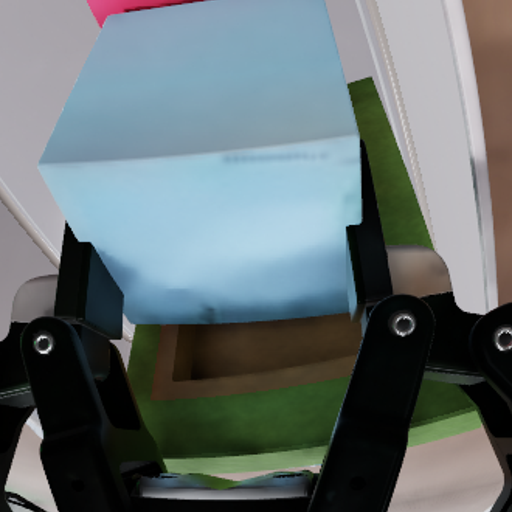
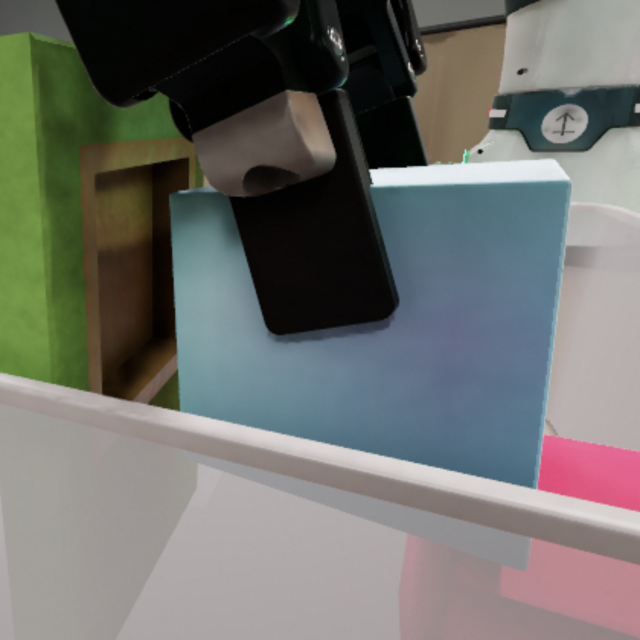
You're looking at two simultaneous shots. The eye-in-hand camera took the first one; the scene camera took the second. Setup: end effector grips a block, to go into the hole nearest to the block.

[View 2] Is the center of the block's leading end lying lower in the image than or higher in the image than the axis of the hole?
lower
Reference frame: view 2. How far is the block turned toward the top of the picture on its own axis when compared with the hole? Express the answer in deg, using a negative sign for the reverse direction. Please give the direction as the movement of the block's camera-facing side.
1
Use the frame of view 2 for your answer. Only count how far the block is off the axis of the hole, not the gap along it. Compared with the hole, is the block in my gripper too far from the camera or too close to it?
It's too far from the camera.
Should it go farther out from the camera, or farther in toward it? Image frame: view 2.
Farther in toward the camera, 3 mm.
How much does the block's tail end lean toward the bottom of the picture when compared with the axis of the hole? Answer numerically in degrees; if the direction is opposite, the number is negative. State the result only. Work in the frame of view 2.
-1
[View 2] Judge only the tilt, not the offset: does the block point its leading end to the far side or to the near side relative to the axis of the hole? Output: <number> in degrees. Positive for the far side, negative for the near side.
11
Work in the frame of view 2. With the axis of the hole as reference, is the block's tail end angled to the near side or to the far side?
near side
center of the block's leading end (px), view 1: [245, 233]
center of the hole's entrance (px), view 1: [272, 284]
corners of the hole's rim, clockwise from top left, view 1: [190, 232], [354, 193], [386, 347], [171, 382]
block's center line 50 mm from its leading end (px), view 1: [210, 99]
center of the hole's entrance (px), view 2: [151, 277]
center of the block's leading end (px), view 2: [232, 299]
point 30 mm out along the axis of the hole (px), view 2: [264, 290]
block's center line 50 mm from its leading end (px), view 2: [471, 325]
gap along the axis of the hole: 22 mm
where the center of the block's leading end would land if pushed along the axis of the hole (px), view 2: [153, 290]
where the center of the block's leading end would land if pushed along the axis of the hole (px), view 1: [267, 275]
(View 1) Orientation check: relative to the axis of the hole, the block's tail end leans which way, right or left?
right
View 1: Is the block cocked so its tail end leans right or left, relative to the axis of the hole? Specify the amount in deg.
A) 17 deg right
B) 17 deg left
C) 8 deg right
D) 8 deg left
C
